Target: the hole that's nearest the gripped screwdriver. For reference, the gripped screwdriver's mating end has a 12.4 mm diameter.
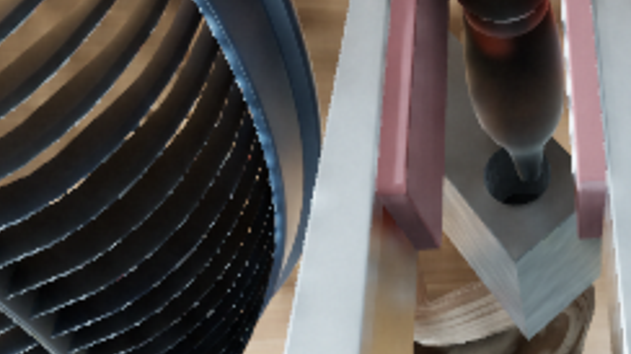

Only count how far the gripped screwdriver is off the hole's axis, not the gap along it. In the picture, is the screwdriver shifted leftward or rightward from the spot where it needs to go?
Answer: It's shifted rightward.

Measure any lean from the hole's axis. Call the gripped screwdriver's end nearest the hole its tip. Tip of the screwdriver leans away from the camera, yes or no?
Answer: Yes
